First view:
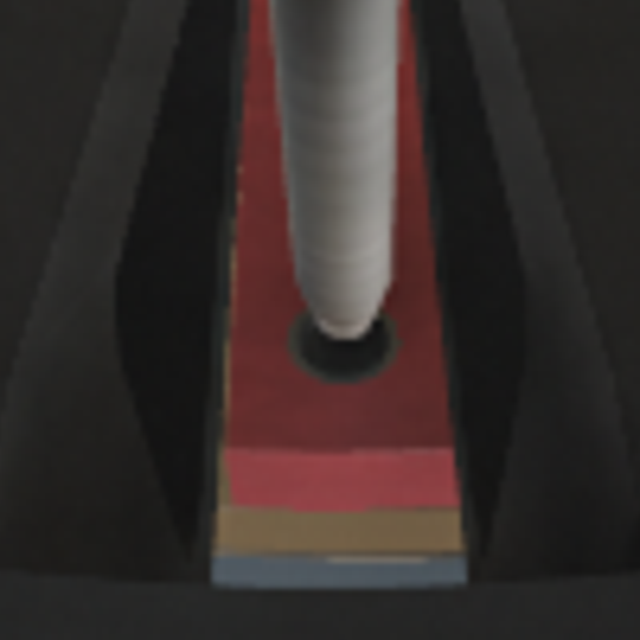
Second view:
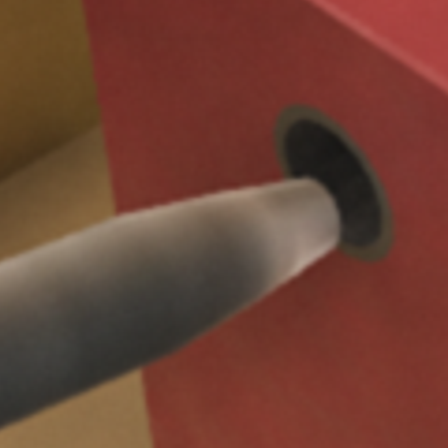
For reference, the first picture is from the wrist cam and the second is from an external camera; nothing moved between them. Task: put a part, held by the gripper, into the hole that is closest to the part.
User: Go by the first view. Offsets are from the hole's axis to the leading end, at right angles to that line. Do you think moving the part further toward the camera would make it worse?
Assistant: No

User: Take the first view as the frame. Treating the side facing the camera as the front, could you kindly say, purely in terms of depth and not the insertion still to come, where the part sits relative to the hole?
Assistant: Behind it

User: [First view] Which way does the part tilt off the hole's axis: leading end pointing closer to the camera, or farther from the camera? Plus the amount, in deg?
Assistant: farther, 13°

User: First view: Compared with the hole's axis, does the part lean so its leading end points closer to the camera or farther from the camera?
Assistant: farther

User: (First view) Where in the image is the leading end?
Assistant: x=344, y=319

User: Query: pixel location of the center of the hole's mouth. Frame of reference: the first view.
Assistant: x=343, y=340

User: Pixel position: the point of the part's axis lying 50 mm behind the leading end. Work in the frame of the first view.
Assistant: x=339, y=157

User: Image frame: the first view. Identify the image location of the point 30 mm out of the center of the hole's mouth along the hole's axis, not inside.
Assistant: x=337, y=205

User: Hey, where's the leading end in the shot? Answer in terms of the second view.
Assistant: x=315, y=214

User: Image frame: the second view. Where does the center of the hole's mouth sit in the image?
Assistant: x=332, y=184

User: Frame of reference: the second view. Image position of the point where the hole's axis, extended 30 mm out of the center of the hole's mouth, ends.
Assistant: x=15, y=387

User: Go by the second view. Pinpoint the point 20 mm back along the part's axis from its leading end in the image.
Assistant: x=105, y=301

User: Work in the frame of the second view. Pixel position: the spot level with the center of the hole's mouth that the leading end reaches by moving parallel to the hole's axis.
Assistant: x=331, y=203

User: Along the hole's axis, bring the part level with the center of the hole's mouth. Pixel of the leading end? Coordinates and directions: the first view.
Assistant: x=345, y=326
